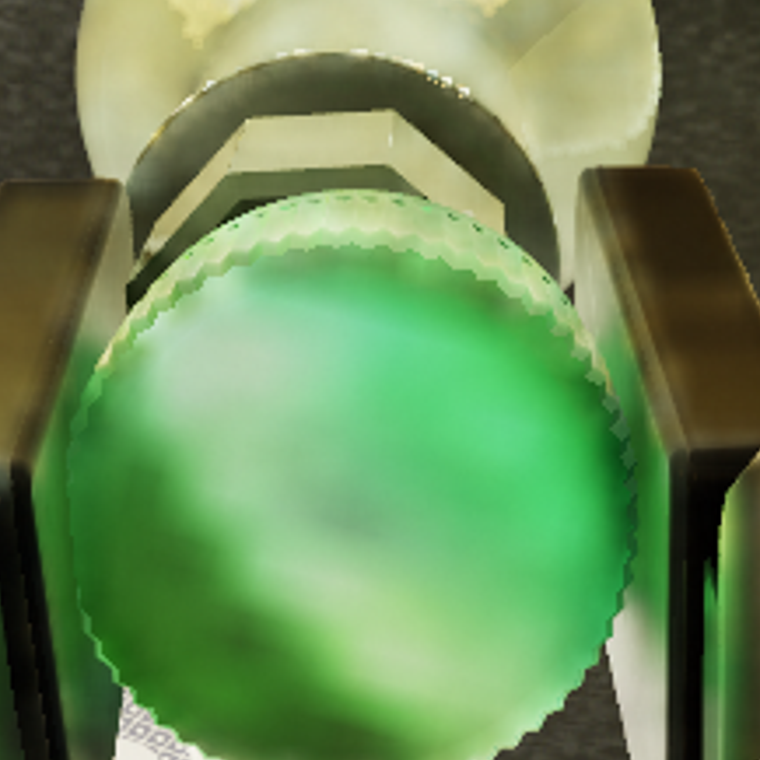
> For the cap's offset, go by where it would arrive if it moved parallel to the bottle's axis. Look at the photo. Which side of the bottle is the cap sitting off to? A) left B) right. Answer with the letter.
B
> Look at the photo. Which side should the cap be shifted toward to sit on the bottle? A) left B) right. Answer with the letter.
A
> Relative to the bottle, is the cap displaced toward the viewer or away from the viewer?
Away from the viewer
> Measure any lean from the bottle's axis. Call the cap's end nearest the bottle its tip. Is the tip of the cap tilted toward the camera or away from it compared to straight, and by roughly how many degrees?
Away from the camera, 9°
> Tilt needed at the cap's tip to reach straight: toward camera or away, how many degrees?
Toward, 9°
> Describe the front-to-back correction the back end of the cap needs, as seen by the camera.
Leaning away from the camera
